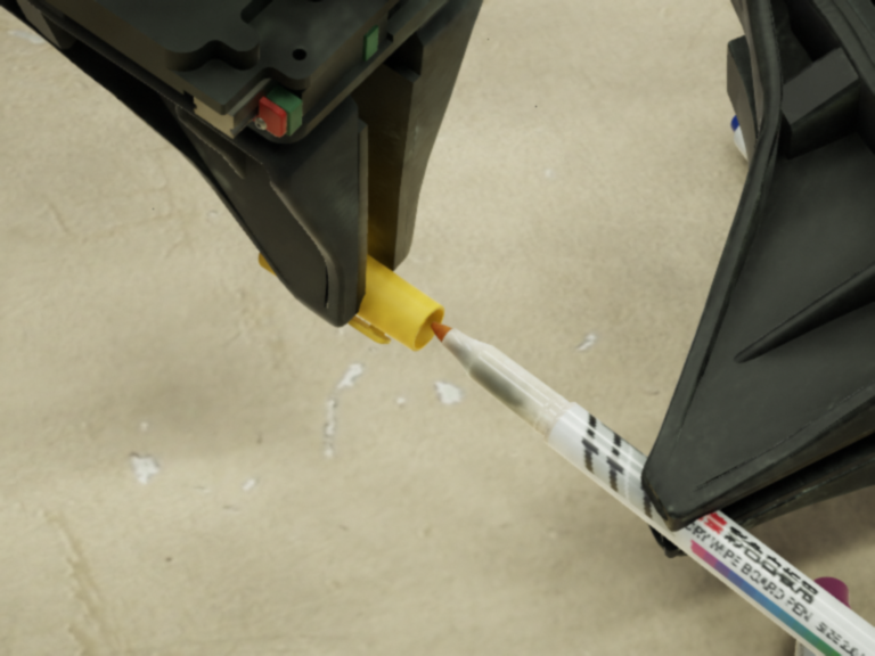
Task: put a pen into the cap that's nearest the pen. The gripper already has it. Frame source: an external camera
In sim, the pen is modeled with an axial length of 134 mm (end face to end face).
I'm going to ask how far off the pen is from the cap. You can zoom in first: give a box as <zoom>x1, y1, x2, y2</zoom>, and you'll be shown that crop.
<zoom>390, 240, 550, 400</zoom>
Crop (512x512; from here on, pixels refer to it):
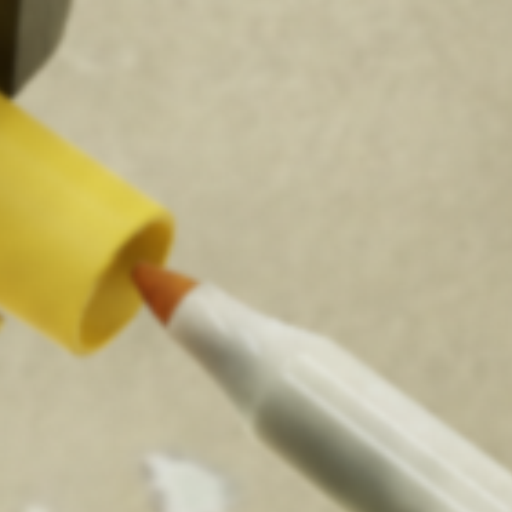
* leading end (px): (134,268)
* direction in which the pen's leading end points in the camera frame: [-0.74, -0.57, 0.35]
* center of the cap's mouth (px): (124,284)
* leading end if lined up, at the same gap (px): (129,288)

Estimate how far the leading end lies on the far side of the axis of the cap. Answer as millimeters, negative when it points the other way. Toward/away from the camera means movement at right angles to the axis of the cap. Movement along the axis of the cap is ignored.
-1.3

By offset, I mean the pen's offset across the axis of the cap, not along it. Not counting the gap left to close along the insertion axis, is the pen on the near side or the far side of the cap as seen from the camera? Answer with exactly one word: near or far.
near
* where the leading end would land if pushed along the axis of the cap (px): (129,265)
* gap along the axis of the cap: 0.4 mm
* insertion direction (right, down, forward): [-0.79, -0.53, 0.31]
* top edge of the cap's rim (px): (165,222)

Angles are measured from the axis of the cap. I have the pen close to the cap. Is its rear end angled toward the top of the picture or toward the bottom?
Bottom
